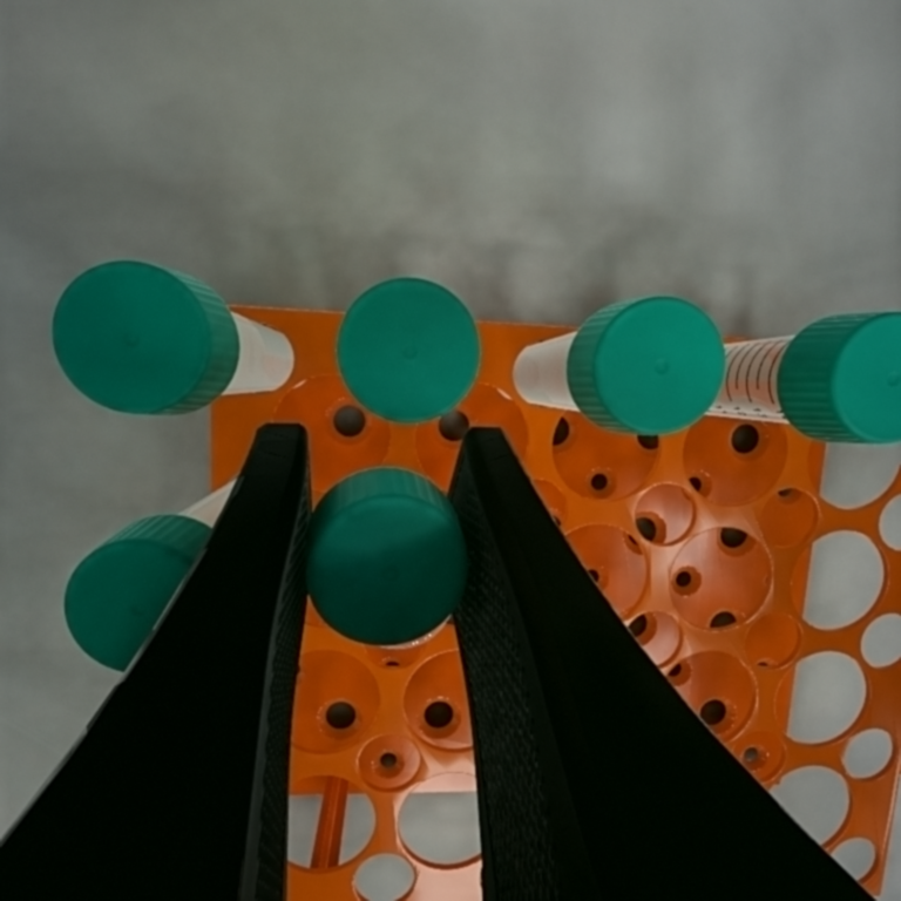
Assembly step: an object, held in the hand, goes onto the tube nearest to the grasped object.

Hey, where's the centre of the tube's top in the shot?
(398, 595)
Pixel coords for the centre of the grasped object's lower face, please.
(384, 540)
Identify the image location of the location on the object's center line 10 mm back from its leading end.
(389, 569)
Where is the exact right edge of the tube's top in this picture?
(455, 596)
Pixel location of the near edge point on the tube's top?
(401, 540)
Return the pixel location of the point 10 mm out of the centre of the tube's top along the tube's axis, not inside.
(398, 626)
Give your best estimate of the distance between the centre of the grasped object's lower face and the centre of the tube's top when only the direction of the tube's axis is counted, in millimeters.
1.6 mm
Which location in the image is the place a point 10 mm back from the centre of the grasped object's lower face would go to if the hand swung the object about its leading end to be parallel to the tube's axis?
(381, 563)
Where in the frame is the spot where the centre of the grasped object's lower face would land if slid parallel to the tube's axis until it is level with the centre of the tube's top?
(384, 536)
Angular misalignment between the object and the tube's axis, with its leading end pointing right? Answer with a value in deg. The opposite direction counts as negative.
-5
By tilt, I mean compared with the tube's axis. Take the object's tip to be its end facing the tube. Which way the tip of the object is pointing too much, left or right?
It points too much to the left.
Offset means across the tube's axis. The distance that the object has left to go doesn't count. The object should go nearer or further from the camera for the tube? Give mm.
Further, 8.7 mm.
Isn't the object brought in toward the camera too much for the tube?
Yes
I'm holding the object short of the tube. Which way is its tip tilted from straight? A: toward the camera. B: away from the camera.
A
